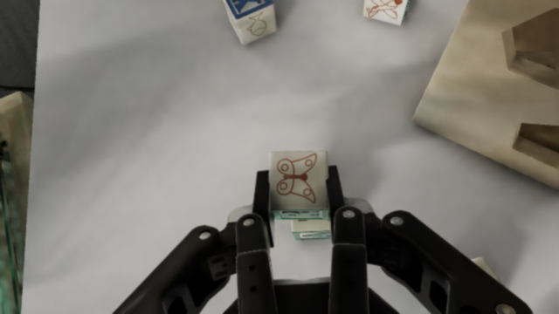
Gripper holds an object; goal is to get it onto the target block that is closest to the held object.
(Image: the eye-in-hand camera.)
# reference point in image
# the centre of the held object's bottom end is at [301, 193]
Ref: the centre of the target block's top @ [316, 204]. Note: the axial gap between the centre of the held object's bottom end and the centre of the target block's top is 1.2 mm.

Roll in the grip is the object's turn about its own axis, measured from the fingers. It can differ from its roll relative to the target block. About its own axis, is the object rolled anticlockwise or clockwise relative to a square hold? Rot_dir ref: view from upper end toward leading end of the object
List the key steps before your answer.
Across its leading end, its midline runs from [275, 193] to [328, 193]
Square in the fingers, that would run from [275, 195] to [327, 191]
So it's rolled about 4° clockwise
Final answer: clockwise
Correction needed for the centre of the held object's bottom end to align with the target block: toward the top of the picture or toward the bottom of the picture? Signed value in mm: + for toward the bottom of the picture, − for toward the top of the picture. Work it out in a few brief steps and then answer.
Leading end at [301, 193], target block at [316, 204]
Gap along the axis ≈ 1.2 mm
Pushed straight on, it lands at [301, 193]
Its miss has a component of 10.7 px toward the top of the picture
Scale that way ≈ 1.71 px/mm
Offset = 10.7 / 1.71 = 6.3 mm
Final answer: 6.3
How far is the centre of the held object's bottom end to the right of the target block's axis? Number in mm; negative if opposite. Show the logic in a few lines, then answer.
Leading end at [301, 193], target block at [316, 204]
Gap along the axis ≈ 1.2 mm
Pushed straight on, it lands at [301, 193]
Its miss has a component of 14.3 px to the left
Scale that way ≈ 1.77 px/mm
Offset = 14.3 / 1.77 = 8.1 mm
Final answer: -8.1
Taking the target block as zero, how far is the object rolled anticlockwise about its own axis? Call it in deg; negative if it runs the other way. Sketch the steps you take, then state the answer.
Across its leading end, its midline runs from [275, 193] to [328, 193]
Matched to the target block, that would run from [275, 194] to [327, 192]
So it's rolled about 2° clockwise
Final answer: -2
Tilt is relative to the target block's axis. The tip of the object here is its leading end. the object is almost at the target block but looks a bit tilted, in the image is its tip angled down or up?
its tip is angled up.
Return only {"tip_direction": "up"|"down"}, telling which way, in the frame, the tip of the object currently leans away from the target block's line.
{"tip_direction": "up"}
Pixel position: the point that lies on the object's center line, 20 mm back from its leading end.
[299, 184]
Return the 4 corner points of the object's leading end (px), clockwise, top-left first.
[276, 168], [327, 167], [328, 220], [275, 220]
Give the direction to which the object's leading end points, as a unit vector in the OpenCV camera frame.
[0.10, 0.33, 0.94]
